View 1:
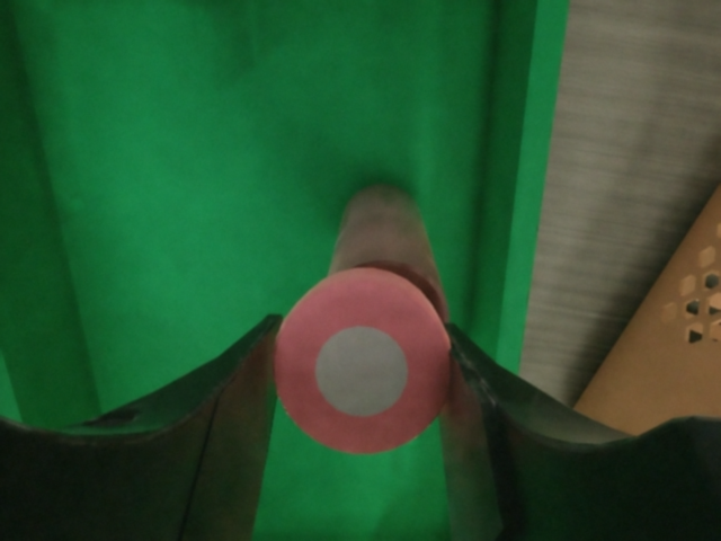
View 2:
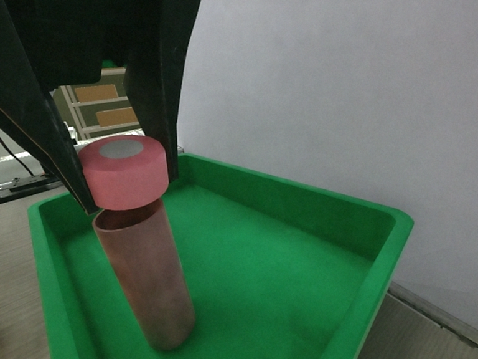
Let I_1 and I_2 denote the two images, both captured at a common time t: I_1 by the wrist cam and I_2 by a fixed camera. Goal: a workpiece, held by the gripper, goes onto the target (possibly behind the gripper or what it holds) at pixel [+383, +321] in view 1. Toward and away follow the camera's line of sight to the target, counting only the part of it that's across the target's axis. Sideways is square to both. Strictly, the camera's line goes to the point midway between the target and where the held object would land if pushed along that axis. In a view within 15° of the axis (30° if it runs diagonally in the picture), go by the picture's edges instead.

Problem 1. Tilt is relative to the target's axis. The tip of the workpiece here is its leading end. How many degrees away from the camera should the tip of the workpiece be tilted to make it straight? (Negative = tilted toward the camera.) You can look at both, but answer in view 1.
-15°
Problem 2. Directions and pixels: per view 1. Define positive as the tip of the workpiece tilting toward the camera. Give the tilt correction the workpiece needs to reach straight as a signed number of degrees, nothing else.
15
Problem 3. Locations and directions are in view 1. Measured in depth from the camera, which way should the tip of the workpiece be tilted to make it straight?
Toward the camera
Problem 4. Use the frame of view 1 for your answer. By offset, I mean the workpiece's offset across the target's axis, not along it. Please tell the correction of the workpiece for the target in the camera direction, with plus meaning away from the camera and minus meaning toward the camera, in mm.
+0.6 mm
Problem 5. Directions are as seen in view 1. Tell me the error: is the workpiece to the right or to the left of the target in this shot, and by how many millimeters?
To the left, 5.5 millimeters
